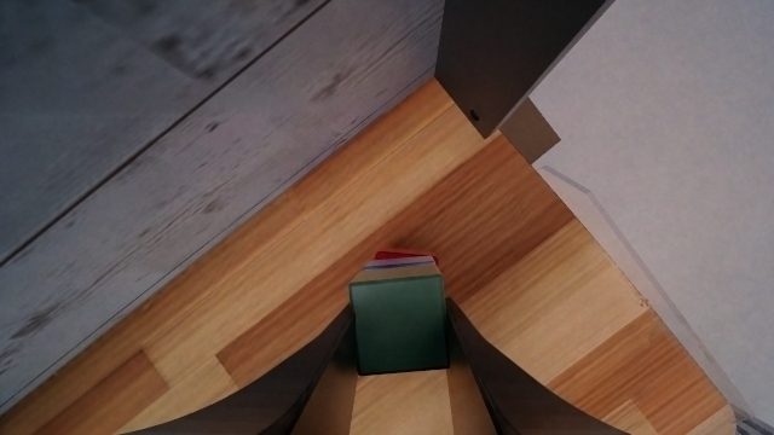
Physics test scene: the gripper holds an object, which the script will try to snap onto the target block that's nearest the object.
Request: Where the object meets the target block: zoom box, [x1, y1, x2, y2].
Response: [320, 230, 490, 400]
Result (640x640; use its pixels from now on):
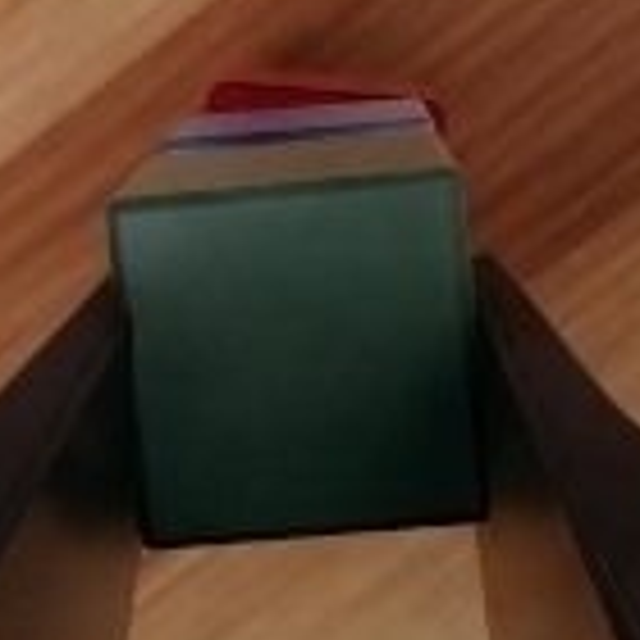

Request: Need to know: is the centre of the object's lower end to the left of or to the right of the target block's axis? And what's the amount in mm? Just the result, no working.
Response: right, 0.2 mm

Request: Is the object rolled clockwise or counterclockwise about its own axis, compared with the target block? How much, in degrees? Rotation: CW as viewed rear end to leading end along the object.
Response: counterclockwise, 1°

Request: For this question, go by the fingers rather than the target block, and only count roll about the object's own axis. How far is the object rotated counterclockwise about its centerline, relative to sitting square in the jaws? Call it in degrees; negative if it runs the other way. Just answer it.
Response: 6
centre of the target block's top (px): [306, 269]
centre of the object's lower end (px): [306, 285]
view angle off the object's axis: 12°
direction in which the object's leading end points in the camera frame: [0.05, 0.00, 1.00]
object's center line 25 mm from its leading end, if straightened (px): [297, 346]
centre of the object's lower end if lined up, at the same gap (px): [304, 284]
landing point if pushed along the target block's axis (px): [308, 270]
